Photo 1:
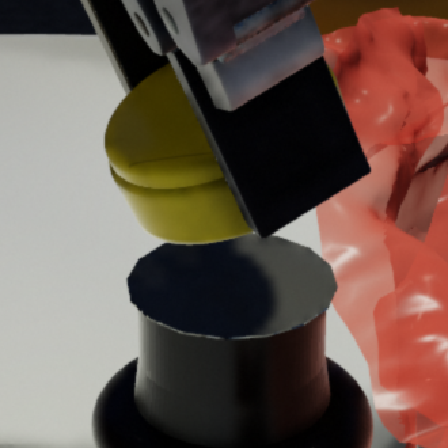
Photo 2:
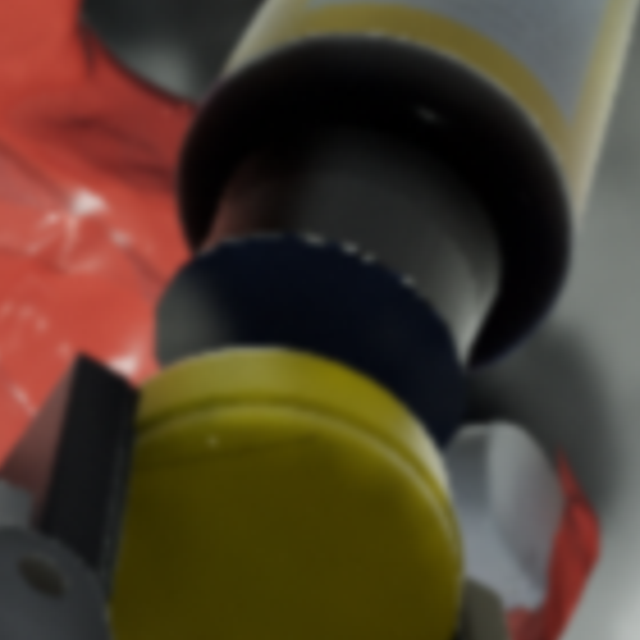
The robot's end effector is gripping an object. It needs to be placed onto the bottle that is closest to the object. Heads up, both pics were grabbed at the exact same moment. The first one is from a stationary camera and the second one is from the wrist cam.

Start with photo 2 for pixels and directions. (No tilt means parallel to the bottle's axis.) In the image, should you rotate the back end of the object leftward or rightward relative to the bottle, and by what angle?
Leftward, 10.6°
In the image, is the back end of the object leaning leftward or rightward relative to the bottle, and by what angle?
Rightward, 10.6°
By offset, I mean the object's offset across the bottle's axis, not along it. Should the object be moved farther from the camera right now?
No
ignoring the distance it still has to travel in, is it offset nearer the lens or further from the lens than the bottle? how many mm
further from the lens, 3.9 mm
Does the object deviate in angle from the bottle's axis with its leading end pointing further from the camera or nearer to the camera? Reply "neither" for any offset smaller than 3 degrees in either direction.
further
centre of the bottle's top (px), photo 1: [231, 282]
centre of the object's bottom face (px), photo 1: [243, 170]
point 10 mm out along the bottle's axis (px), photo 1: [231, 231]
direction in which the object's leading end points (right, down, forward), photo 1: [0.35, 0.76, 0.55]
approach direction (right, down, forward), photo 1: [0.00, 0.85, 0.53]
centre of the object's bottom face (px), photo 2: [258, 521]
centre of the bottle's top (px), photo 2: [306, 368]
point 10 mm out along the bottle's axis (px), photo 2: [280, 428]
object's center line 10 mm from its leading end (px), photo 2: [256, 576]
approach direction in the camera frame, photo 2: [0.27, -0.57, 0.78]
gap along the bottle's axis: 19.5 mm
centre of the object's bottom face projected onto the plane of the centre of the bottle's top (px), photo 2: [309, 397]
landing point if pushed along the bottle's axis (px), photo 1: [243, 271]
